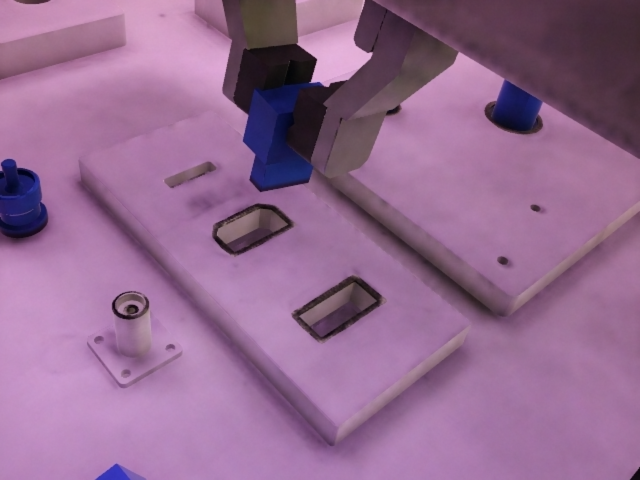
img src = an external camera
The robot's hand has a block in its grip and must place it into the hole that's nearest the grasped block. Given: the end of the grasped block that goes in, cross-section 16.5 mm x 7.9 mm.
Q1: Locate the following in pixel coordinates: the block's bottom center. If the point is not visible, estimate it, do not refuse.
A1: (277, 179)
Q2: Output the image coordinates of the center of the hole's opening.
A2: (251, 226)
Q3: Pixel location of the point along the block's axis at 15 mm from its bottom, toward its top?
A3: (289, 133)
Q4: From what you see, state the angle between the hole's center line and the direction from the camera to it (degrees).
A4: 47°
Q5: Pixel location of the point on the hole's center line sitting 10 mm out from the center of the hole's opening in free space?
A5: (253, 200)
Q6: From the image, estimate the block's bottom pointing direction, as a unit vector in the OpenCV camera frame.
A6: [-0.25, 0.75, 0.61]
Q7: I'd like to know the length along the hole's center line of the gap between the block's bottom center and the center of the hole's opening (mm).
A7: 13 mm
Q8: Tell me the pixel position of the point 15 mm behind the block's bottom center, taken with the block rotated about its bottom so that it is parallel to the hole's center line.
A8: (282, 135)
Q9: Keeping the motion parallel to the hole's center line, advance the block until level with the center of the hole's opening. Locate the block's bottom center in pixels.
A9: (273, 214)
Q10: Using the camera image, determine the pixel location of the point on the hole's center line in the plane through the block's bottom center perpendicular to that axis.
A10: (254, 191)
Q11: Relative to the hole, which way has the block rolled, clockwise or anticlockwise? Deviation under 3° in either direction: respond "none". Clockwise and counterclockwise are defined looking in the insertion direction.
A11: Clockwise
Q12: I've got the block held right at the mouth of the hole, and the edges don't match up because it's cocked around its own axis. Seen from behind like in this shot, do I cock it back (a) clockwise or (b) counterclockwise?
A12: b
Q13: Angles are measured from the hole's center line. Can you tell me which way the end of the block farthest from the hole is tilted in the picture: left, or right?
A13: Right
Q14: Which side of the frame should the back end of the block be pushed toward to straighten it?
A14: Left
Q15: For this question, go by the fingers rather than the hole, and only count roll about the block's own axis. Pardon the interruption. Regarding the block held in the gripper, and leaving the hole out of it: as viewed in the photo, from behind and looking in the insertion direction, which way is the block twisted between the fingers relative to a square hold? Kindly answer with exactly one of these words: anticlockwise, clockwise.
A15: clockwise
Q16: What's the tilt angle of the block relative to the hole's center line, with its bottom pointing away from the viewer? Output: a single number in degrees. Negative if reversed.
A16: -5
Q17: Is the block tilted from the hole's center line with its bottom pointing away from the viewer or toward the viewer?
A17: Toward
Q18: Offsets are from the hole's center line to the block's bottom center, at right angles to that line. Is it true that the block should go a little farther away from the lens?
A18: No
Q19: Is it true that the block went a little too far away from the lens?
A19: Yes
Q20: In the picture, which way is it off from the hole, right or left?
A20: right
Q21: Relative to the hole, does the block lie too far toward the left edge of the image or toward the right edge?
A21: It lies too far toward the right edge.
